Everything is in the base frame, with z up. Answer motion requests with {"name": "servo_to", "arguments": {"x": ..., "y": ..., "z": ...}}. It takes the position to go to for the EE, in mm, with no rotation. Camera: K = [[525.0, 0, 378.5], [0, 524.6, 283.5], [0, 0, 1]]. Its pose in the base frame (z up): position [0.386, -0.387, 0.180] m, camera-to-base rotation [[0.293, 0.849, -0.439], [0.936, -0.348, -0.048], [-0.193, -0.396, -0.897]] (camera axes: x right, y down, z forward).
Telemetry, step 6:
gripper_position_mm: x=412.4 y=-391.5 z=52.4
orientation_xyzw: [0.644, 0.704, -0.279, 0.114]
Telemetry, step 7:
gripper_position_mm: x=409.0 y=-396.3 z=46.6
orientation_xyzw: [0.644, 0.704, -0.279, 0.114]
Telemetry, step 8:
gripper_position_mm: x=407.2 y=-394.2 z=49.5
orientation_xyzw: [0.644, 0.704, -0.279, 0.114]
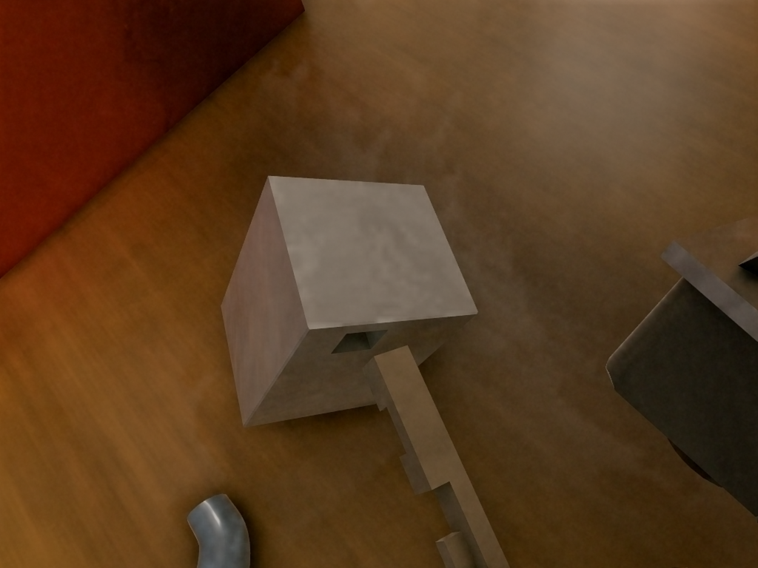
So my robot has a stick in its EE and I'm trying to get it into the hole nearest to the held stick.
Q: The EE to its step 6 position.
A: {"name": "servo_to", "arguments": {"x": 412.4, "y": -391.5, "z": 52.4}}
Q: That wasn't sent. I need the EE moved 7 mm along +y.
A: {"name": "servo_to", "arguments": {"x": 407.2, "y": -387.2, "z": 49.5}}
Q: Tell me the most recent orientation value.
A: [0.644, 0.704, -0.279, 0.114]
